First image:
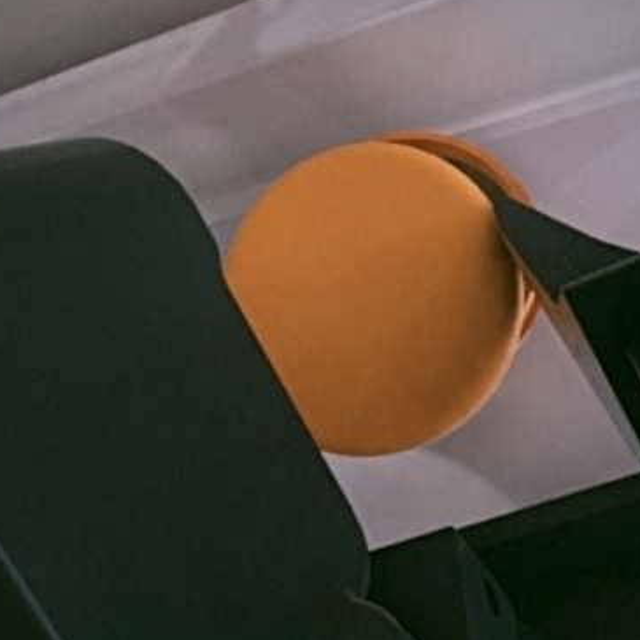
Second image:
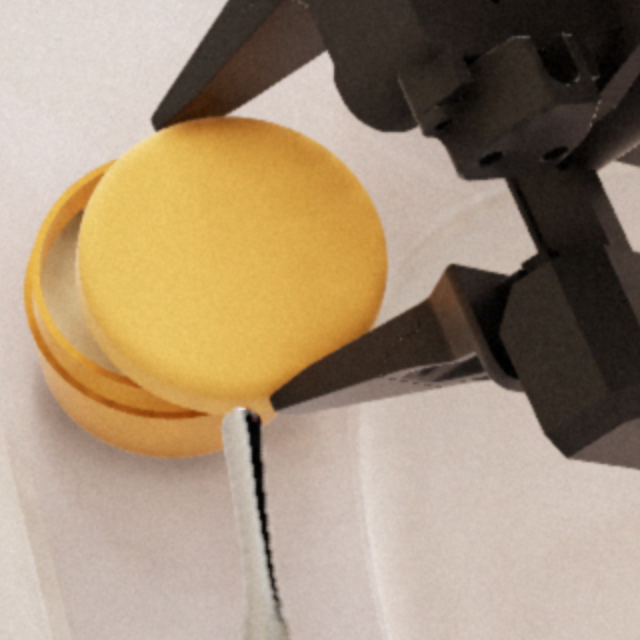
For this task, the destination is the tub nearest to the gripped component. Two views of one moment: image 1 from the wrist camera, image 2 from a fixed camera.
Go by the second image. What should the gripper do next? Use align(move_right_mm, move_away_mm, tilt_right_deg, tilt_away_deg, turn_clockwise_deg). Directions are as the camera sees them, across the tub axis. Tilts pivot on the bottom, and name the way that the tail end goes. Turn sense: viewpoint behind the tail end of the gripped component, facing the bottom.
align(-13.8, 5.9, -5, 6, 0)
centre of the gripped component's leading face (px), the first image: (369, 299)
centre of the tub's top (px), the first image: (400, 251)
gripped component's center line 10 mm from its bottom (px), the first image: (354, 293)
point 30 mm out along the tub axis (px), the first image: (371, 213)
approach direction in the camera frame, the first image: [0.33, 0.27, 0.90]
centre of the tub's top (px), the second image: (171, 268)
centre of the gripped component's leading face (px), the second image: (229, 273)
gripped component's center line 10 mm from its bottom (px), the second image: (233, 255)
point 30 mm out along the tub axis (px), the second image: (170, 202)
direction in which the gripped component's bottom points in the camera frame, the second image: [-0.07, 0.41, 0.91]
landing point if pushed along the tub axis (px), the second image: (229, 288)
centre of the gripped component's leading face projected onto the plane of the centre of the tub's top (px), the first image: (376, 305)

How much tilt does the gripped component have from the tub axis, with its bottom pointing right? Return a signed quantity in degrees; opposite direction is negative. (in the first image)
6

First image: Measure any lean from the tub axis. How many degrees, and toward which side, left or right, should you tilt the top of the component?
6 degrees, right
